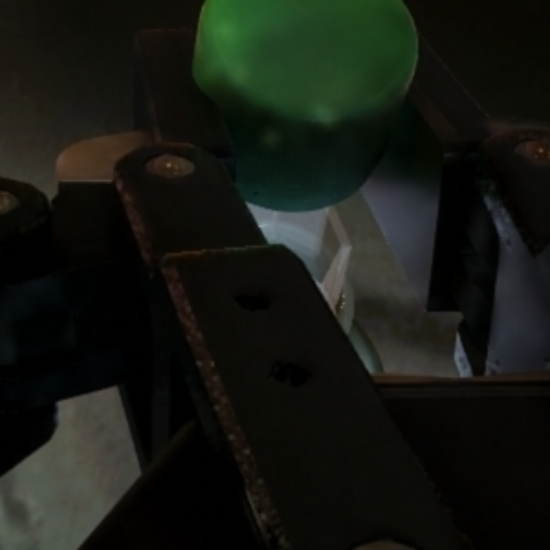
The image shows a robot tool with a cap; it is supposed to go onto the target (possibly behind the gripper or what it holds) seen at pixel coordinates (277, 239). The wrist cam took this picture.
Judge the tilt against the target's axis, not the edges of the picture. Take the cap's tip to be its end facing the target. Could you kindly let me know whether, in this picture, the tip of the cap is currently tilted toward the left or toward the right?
The tip is tilted toward the left.
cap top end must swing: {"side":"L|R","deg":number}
{"side":"L","deg":4.0}
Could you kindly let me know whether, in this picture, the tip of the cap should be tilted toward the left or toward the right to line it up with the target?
The tip should be tilted toward the right.
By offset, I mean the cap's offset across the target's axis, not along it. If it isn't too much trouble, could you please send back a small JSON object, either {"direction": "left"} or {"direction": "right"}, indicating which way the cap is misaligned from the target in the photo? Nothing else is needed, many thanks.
{"direction": "left"}
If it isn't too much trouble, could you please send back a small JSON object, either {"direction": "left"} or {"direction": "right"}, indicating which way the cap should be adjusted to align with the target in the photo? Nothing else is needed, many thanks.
{"direction": "right"}
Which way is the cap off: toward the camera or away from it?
Away from the camera, 3 mm.
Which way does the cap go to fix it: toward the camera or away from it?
Toward the camera, 3 mm.
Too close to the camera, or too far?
Too far.
